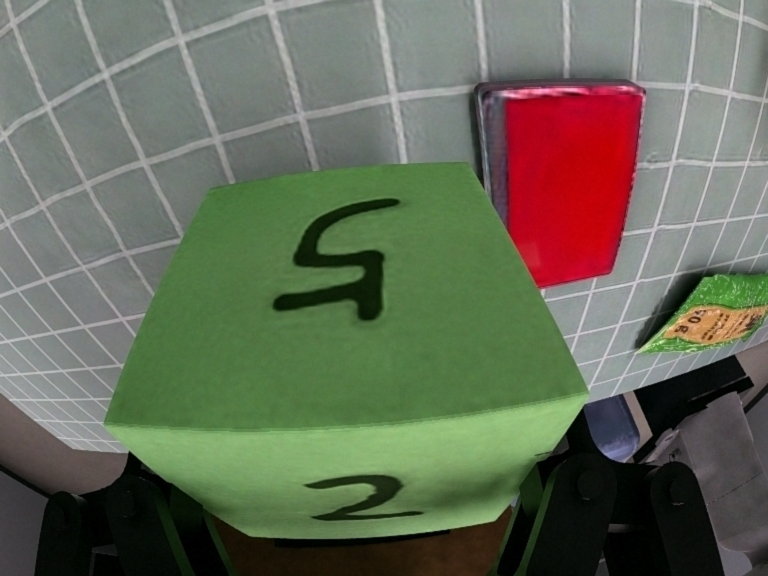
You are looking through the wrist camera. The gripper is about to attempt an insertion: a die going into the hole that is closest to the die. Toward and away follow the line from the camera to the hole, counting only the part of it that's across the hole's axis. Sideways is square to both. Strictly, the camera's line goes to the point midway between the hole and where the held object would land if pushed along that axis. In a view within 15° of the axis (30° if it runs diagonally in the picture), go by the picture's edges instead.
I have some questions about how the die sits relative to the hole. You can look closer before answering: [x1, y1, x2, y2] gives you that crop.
[200, 126, 650, 576]
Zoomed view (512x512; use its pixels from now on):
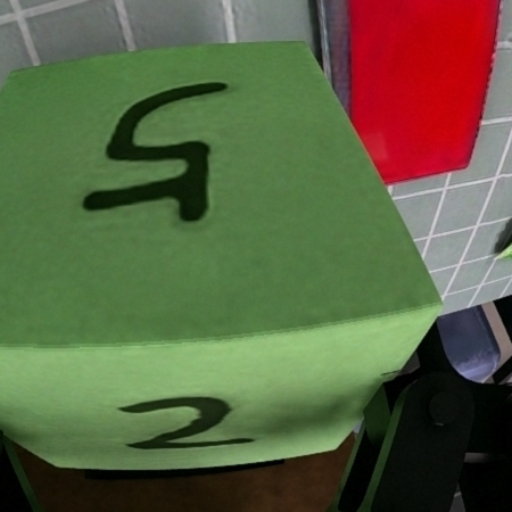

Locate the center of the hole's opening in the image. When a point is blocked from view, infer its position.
[176, 385]

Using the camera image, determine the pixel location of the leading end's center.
[188, 345]

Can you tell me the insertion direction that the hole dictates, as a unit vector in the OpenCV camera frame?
[0.14, 0.70, 0.69]

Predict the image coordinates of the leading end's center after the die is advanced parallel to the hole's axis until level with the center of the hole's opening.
[211, 396]

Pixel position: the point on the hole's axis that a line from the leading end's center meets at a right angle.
[142, 331]

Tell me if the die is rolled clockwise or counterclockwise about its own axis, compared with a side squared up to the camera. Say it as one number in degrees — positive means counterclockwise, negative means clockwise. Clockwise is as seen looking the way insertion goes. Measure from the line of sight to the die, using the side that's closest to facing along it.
-8

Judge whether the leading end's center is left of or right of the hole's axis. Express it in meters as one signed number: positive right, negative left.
0.0098

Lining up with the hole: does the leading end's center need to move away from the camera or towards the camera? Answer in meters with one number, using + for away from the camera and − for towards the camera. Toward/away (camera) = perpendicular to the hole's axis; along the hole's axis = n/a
0.0109

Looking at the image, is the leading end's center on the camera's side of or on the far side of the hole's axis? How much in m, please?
Camera's side, 0.0109 m

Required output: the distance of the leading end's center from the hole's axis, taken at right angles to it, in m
0.0146 m
